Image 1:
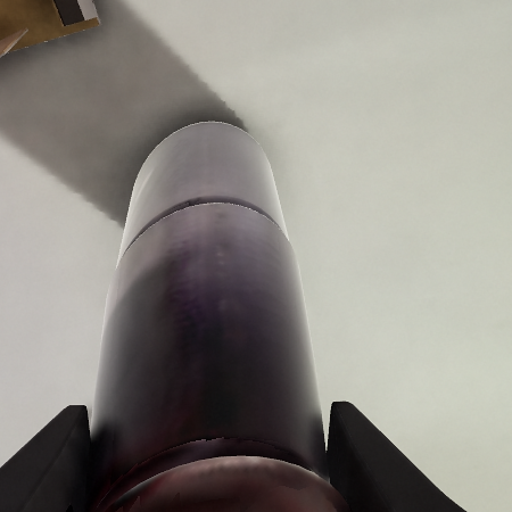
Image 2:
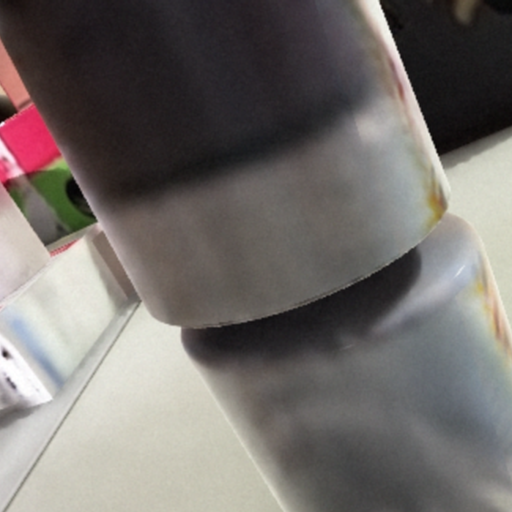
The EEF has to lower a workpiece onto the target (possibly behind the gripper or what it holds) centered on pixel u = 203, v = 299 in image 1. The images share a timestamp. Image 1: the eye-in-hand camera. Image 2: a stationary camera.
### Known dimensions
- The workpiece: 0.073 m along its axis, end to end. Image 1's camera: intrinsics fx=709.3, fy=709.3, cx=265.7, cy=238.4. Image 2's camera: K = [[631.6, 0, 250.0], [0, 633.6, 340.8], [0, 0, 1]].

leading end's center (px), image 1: [203, 306]
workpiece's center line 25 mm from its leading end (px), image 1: [204, 385]
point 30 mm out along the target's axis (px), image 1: [203, 390]
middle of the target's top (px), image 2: [309, 275]
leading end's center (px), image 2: [282, 245]
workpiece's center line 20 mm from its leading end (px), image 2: [217, 108]
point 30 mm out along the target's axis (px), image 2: [208, 68]
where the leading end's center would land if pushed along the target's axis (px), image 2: [298, 278]
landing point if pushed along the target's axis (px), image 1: [203, 292]
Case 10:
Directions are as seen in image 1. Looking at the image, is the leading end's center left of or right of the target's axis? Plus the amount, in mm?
0 mm
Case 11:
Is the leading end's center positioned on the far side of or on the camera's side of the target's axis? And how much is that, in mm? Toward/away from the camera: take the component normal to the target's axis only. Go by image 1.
2 mm to the camera's side
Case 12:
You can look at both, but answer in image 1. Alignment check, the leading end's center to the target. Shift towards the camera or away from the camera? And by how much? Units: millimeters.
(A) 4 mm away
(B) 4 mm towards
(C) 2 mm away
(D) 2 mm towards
C
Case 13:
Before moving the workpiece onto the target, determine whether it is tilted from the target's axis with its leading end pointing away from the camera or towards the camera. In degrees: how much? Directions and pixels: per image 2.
0°
